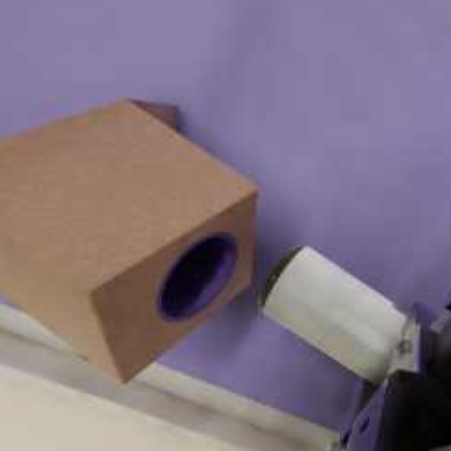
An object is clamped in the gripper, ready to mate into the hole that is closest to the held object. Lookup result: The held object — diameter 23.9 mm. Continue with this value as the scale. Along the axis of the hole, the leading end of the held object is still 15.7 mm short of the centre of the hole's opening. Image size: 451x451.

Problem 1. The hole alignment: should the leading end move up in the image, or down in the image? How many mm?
down, 13.8 mm
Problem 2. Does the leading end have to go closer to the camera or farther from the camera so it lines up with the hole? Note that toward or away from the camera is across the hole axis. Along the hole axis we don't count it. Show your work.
Leading end at [279, 275], hole at [200, 278]
Gap along the axis ≈ 15.7 mm
Pushed straight in, it lands at [237, 246]
Its miss has a component of 11.1 px farther from the camera
Scale that way ≈ 1.68 px/mm
Offset = 11.1 / 1.68 = 6.6 mm
So: closer
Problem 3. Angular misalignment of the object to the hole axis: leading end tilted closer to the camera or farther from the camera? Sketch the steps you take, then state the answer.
If it were straight, the object would be seen about 69° from end-on
It's seen about 78° from end-on
Its tail end leans 78 - 69 = 9° farther from the camera, so its leading end points closer to the camera
So: closer
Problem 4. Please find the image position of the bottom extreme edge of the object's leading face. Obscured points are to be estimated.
[257, 307]
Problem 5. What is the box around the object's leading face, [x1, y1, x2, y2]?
[255, 242, 301, 307]
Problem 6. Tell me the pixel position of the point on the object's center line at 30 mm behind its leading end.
[362, 330]
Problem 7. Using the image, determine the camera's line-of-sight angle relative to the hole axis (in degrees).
62°
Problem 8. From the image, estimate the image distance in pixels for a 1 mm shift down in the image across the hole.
3.5
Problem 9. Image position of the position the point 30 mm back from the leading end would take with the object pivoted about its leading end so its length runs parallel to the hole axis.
[360, 331]
